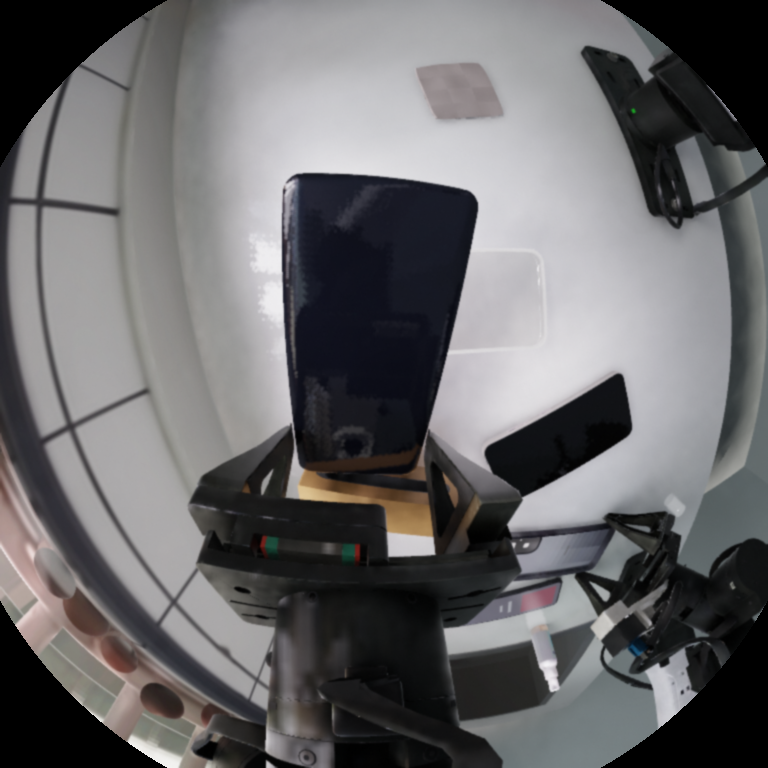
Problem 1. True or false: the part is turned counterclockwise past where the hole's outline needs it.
True
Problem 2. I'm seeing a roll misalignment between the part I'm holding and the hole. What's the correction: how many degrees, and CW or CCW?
10° CW
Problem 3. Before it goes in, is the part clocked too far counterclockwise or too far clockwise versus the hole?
counterclockwise
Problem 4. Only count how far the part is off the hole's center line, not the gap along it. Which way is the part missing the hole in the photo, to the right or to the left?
It's missing it to the left.
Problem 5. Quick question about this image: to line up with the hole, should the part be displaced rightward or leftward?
It should be displaced rightward.
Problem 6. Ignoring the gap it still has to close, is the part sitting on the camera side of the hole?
No
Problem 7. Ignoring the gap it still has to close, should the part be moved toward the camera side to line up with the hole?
Yes
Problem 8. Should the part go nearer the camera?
Yes
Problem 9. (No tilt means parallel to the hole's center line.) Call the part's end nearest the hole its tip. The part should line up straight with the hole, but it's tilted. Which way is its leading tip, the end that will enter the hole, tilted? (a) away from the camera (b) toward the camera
a
